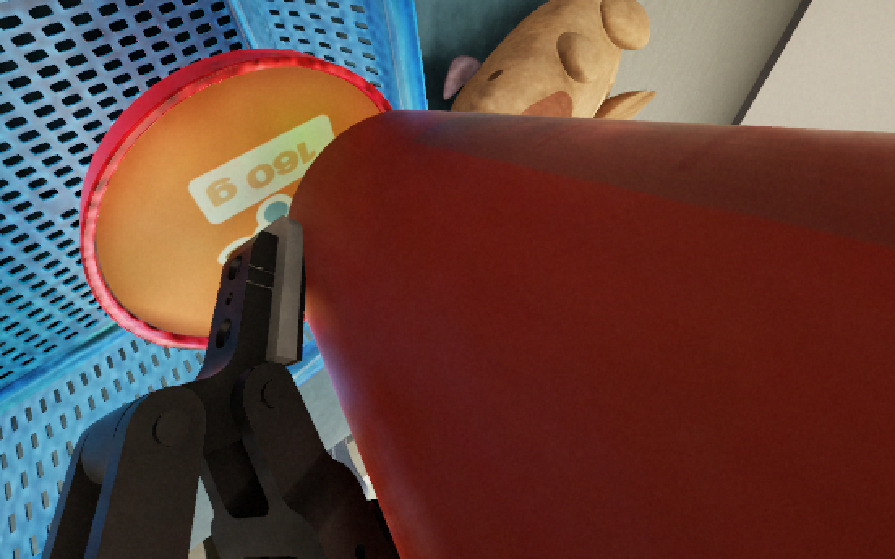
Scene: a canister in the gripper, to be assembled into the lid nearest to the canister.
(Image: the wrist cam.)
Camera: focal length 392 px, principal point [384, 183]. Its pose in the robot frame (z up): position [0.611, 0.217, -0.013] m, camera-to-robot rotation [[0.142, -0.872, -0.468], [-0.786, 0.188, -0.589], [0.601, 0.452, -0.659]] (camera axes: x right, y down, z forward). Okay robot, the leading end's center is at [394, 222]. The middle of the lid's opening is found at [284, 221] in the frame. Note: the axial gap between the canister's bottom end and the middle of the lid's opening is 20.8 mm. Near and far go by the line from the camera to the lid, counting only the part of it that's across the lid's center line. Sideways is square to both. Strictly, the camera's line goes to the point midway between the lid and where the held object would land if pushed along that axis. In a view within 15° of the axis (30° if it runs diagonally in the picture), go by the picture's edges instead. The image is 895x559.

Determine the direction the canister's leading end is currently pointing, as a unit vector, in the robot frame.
[-0.19, -0.13, -0.97]
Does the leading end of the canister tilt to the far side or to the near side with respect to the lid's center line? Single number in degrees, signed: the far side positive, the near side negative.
+13
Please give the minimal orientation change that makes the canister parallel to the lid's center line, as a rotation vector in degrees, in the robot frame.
[7, -11, 0]
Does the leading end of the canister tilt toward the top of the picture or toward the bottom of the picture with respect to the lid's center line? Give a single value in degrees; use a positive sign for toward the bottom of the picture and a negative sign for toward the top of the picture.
+2
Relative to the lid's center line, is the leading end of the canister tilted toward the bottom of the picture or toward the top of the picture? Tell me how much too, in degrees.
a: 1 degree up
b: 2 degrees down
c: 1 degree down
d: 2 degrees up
b
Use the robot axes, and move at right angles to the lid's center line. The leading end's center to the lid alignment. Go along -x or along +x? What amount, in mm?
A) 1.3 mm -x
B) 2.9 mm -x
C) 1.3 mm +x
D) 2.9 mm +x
B
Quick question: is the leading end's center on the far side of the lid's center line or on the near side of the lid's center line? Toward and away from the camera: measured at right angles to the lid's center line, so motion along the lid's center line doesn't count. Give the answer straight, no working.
far side
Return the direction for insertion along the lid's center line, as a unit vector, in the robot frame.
[0.00, 0.00, -1.00]
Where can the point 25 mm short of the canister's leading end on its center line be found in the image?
[435, 251]
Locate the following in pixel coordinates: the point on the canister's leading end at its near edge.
[324, 145]
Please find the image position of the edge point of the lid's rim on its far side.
[354, 278]
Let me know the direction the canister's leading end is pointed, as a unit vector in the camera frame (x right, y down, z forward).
[-0.51, -0.29, 0.81]
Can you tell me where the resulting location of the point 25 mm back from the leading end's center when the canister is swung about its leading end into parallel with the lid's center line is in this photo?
[441, 261]
